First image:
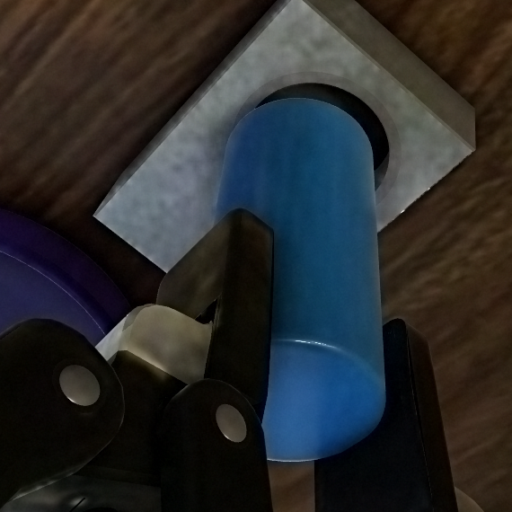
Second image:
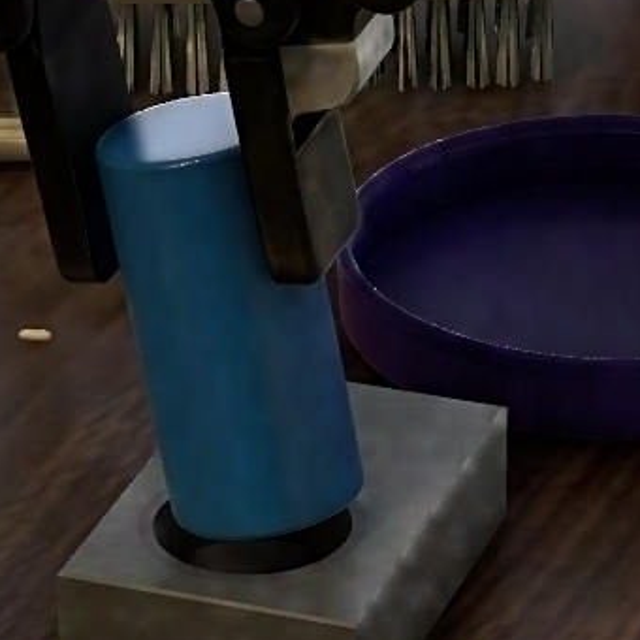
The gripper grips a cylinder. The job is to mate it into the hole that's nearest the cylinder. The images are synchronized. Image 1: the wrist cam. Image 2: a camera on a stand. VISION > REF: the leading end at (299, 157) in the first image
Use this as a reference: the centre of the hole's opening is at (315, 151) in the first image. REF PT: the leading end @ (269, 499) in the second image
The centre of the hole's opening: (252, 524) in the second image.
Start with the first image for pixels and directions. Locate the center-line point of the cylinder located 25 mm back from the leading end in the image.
(294, 242)
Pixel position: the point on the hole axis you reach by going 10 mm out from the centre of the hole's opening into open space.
(307, 175)
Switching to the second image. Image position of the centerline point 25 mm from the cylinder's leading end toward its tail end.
(238, 347)
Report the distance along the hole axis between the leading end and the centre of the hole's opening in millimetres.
3.9 mm
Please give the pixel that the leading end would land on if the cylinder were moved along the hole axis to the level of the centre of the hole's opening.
(270, 522)
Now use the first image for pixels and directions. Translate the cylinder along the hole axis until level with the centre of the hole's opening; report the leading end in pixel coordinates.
(302, 148)
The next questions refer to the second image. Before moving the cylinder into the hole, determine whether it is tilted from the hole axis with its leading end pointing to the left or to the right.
right
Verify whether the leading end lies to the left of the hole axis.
no
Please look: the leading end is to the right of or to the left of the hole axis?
right
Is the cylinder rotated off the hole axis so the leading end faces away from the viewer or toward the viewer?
toward
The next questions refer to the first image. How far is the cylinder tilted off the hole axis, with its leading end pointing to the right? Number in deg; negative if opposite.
-9
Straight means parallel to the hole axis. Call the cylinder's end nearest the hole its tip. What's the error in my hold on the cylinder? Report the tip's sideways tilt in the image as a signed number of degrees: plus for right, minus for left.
-9°
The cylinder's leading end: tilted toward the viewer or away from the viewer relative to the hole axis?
toward
